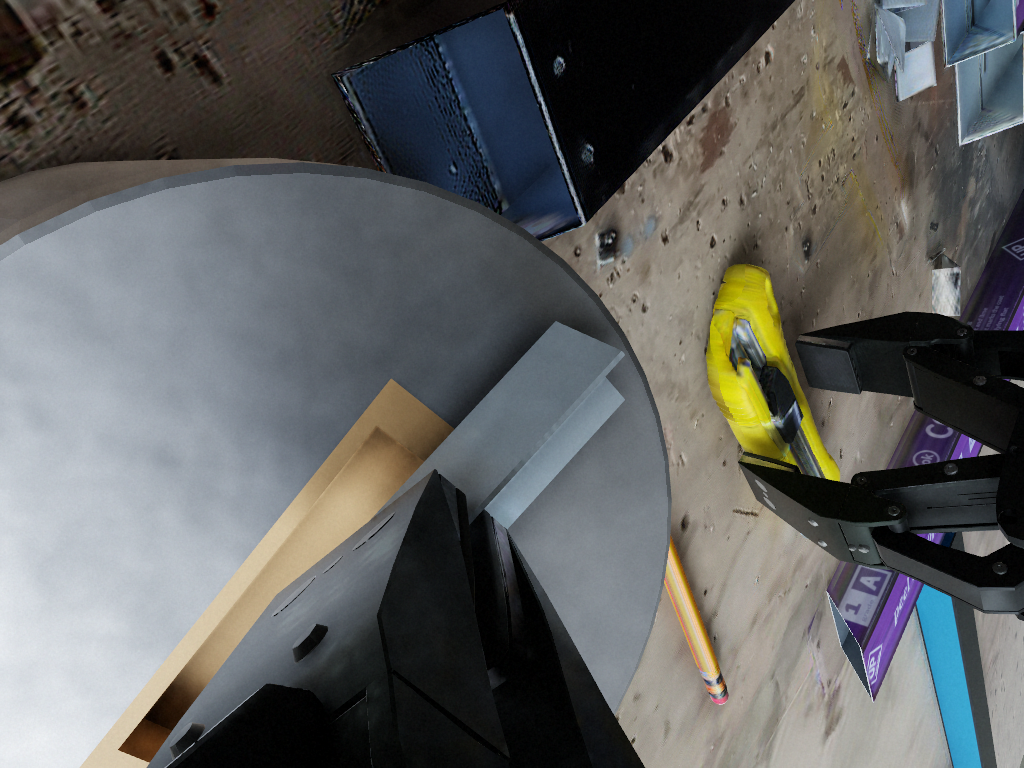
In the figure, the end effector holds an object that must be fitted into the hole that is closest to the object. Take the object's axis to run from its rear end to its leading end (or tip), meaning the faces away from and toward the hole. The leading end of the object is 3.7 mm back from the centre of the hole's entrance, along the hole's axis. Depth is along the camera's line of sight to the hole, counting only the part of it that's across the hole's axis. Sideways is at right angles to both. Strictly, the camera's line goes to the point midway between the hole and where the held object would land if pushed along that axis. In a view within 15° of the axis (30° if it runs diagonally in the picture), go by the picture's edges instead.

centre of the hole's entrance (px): (315, 620)
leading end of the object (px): (477, 483)
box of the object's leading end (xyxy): [315, 321, 622, 641]
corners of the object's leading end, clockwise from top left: (555, 321), (622, 398), (401, 641), (315, 578)
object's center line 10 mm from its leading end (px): (507, 511)
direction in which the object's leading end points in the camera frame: [-0.43, -0.27, 0.86]
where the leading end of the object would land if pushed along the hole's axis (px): (466, 474)
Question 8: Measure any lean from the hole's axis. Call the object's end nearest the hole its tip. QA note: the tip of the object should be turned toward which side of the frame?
Left
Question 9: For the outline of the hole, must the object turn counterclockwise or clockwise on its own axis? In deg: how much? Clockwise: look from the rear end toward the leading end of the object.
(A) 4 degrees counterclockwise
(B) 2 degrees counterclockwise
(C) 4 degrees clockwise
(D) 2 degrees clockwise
A
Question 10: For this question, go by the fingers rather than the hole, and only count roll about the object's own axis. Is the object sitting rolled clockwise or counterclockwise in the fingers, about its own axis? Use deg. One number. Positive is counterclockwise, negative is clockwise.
0
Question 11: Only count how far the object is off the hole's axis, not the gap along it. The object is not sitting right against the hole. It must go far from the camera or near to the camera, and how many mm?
Far from the camera, by 2 mm.
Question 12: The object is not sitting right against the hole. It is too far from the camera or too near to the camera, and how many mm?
Too near to the camera, by 2 mm.
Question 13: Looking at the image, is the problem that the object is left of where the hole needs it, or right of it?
It's right of it.
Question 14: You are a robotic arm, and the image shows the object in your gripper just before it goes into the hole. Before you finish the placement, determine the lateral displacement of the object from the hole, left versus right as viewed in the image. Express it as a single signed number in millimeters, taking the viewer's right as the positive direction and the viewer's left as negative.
+29 mm
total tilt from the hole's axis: 2 degrees
